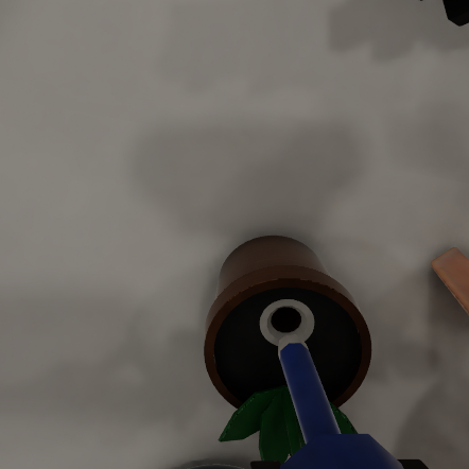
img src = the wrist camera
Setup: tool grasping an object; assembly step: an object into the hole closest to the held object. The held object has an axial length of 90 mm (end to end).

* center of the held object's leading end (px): (290, 344)
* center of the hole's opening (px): (286, 323)
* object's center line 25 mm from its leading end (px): (305, 388)
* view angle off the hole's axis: 34°
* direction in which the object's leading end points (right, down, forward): [-0.01, -0.22, 0.97]
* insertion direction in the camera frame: [0.04, -0.26, 0.97]
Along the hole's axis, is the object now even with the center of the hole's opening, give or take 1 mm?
no
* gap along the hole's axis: 24.2 mm
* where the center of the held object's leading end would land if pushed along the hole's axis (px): (281, 308)
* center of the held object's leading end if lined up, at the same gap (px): (296, 361)
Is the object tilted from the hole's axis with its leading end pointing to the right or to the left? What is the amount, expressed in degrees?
left, 4°
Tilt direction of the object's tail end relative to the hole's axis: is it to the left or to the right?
right
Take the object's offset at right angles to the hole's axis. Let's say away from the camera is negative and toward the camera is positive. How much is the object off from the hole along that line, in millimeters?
+7.3 mm
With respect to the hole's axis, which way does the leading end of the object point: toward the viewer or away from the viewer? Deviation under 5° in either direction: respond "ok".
ok
